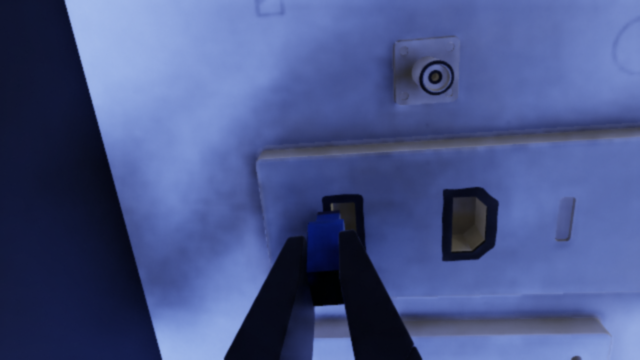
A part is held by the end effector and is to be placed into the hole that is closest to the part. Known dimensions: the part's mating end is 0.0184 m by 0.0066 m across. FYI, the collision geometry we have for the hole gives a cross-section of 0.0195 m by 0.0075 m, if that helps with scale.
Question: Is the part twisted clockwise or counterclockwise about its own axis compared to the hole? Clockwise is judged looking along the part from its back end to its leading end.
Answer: Counterclockwise

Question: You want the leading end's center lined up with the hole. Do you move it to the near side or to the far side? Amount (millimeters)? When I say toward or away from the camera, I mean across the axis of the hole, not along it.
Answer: Near side, 1.1 mm

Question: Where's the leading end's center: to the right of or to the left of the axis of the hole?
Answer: Left

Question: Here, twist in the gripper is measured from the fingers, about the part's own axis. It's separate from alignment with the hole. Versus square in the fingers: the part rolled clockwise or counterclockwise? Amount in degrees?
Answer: Clockwise, 1°

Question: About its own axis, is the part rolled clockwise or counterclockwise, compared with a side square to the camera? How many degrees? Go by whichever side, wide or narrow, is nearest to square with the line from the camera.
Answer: Counterclockwise, 12°
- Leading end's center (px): (332, 239)
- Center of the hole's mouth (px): (344, 231)
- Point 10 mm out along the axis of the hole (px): (343, 248)
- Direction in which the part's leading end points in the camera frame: [0.07, -0.33, 0.94]
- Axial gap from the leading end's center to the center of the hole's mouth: 3.2 mm
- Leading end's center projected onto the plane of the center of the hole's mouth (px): (333, 234)
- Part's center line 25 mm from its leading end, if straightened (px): (328, 288)
